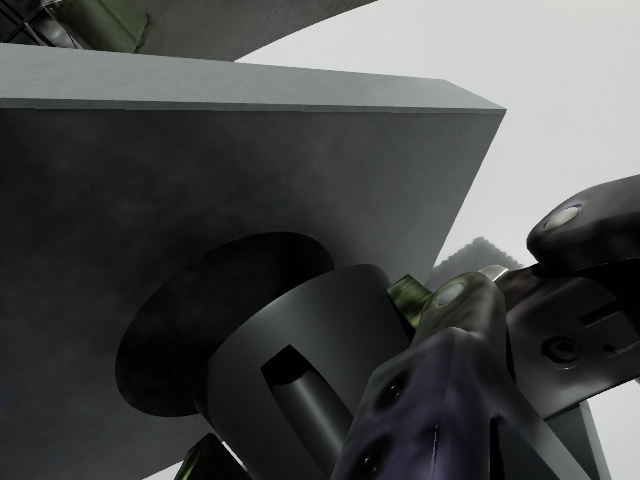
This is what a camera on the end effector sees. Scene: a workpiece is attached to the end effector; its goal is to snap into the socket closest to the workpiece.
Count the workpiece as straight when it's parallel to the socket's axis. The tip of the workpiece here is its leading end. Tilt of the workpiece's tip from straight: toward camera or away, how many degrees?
Toward, 9°
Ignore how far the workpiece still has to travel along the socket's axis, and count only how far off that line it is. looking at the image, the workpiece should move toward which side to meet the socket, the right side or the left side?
the left side
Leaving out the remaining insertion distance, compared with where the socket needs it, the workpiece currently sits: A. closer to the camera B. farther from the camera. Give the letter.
B
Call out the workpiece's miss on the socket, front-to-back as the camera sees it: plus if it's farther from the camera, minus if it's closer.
+9 mm
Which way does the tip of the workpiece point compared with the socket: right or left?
Right
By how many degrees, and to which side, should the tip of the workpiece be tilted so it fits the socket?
4° to the left
